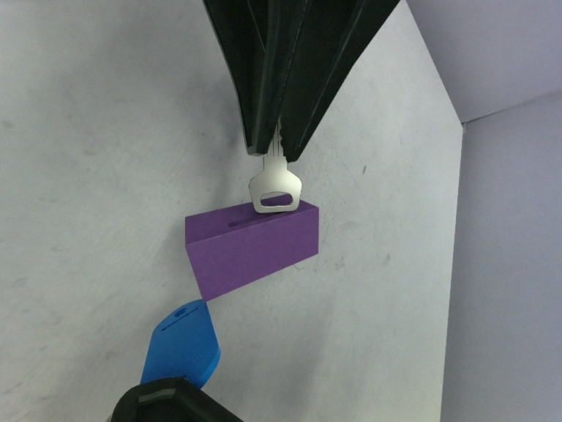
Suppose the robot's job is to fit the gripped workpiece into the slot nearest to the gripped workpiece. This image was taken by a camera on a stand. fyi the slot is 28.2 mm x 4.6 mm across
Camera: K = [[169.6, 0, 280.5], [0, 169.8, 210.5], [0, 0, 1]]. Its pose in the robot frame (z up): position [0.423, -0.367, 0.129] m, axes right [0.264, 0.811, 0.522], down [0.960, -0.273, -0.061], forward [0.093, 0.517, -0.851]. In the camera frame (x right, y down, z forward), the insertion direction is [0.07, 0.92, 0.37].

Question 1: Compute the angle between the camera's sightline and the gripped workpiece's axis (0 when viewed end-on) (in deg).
81

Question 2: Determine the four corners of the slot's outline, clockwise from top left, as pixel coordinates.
[226, 223], [282, 209], [286, 211], [229, 227]

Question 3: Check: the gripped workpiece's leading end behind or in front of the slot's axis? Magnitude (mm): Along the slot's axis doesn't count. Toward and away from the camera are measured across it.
1 mm behind

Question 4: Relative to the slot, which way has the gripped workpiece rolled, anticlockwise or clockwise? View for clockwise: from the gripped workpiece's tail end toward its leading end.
clockwise

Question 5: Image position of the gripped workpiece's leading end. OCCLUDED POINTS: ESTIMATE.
[276, 211]

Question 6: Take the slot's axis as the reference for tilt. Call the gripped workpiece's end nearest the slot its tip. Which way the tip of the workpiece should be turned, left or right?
It should be turned to the right.

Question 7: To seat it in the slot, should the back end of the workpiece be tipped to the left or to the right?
left

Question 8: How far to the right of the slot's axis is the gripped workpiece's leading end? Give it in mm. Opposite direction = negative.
9

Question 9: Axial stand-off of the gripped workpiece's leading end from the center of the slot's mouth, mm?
1 mm

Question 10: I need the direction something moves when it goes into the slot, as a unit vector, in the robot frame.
[0.94, 0.00, -0.34]

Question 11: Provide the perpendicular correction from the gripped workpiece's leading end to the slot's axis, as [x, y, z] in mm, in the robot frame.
[-1.2, -8.4, -3.3]

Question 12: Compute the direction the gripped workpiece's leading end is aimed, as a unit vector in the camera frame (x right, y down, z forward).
[0.03, 0.99, 0.15]

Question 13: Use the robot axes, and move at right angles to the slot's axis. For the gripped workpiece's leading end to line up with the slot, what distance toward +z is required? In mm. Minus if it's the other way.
-3

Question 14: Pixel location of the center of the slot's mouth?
[258, 217]

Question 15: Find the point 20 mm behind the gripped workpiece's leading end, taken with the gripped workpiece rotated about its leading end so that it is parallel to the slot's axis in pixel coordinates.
[273, 169]

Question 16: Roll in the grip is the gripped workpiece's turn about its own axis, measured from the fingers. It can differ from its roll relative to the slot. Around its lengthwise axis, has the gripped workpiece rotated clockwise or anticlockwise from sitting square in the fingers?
clockwise

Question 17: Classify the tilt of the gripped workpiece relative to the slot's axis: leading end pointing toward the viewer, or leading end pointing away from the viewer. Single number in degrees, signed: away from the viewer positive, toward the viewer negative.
-13

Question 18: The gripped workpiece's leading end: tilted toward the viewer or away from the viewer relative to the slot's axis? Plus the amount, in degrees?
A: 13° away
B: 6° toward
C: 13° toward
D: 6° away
C

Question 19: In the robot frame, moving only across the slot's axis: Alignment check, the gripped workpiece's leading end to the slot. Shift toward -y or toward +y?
-y

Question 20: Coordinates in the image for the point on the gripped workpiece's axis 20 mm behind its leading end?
[275, 168]
